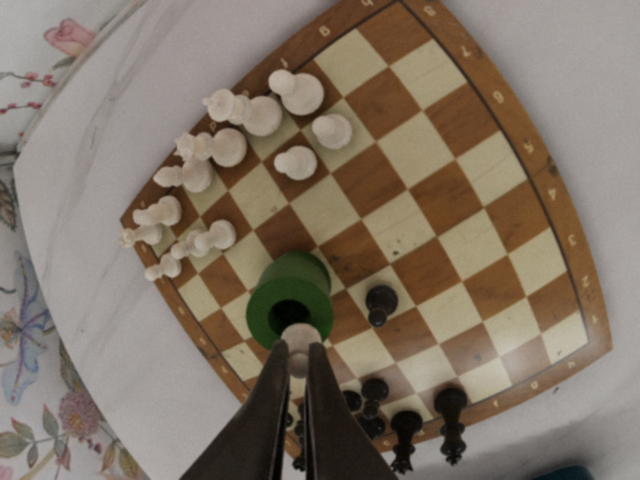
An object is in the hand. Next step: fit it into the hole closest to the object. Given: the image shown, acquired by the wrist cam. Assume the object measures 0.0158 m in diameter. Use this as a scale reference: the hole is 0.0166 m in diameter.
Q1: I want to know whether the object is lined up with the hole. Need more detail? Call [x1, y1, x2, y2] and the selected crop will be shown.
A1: [230, 290, 350, 410]
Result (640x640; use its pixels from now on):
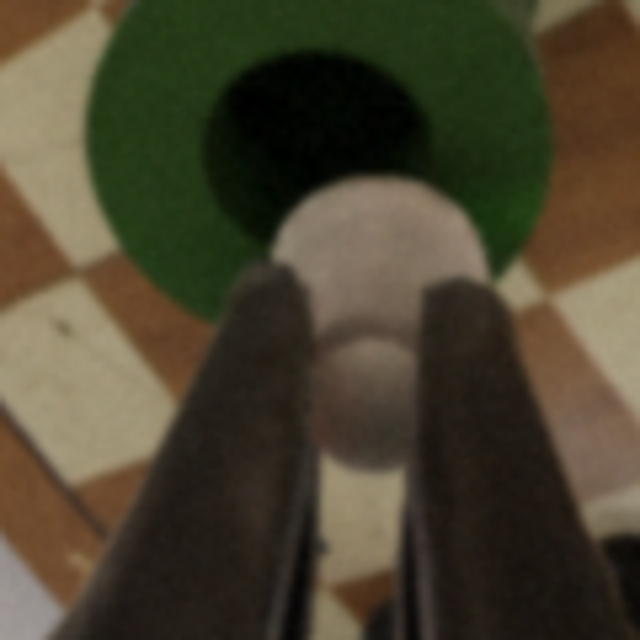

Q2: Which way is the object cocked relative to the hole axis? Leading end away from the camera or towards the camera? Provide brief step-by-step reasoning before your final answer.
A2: Leading end at (378, 271)
20 mm back along its center line: (371, 410)
If it were straight, that would be at (374, 427)
The difference has a component of 16.6 px towards the camera
At about 12.96 px/mm, that's 16.6 / 12.96 = 1.3 mm
Its back end leans asin(1.3 / 20) = 4° that way, so its leading end points away from the camera
=> away

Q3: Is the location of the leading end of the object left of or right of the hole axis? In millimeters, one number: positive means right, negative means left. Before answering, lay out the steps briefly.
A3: Leading end at (378, 271), hole at (316, 157)
Gap along the axis ≈ 1.0 mm
Pushed straight in, it lands at (378, 265)
Its miss has a component of 69.7 px right
Scale that way ≈ 13.84 px/mm
Offset = 69.7 / 13.84 = 5.0 mm
=> 5.0

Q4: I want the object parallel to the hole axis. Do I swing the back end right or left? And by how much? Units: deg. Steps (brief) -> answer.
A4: Leading end at (378, 271)
20 mm back along its center line: (371, 410)
If it were straight, that would be at (374, 427)
The difference has a component of 4.0 px left
At about 16.25 px/mm, that's 4.0 / 16.25 = 0.2 mm
Its back end leans asin(0.2 / 20) = 1° that way, so its leading end points right
=> right, 1°

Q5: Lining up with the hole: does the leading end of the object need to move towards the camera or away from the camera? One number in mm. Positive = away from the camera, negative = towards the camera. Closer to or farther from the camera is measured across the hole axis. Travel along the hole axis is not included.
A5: -8.5

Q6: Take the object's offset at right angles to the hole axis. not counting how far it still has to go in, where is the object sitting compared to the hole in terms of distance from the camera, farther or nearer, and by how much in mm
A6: farther, 8.5 mm

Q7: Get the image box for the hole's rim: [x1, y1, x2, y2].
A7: [201, 50, 432, 257]

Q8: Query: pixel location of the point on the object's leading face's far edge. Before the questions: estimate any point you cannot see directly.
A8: (371, 364)

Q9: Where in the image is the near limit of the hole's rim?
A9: (323, 50)

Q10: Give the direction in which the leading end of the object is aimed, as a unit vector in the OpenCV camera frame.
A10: [-0.04, -0.12, 0.99]

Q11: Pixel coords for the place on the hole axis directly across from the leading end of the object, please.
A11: (316, 163)

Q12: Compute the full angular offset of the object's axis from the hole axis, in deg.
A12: 4°
